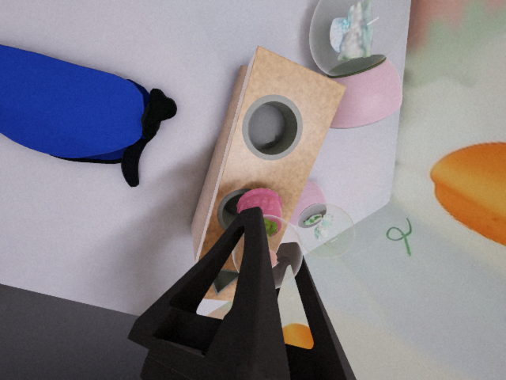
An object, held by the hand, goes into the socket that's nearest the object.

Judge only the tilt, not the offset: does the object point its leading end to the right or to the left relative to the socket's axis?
right
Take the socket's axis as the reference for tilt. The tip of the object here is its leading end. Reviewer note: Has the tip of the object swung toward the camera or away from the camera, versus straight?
The tip has swung 16° toward the camera.
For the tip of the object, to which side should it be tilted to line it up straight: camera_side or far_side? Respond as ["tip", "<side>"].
["tip", "far_side"]
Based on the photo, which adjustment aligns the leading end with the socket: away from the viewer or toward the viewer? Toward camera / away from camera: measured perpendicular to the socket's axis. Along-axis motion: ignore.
away
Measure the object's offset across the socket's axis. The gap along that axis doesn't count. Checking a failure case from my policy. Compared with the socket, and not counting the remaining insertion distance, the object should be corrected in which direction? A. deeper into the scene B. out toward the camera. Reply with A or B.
A
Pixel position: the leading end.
(259, 204)
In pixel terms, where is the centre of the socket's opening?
(244, 214)
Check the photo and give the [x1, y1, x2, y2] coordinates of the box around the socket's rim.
[222, 193, 265, 232]
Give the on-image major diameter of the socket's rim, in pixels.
44 px
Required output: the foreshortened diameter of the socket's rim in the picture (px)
39 px
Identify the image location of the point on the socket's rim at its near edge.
(237, 194)
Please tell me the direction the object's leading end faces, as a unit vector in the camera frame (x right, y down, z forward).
[-0.09, -0.62, 0.78]
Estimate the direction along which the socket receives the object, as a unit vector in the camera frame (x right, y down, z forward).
[-0.15, -0.35, 0.92]
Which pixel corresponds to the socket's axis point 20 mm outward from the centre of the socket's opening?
(247, 226)
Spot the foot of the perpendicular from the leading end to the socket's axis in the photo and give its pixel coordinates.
(245, 217)
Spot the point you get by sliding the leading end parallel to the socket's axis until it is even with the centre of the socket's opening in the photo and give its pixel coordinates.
(257, 201)
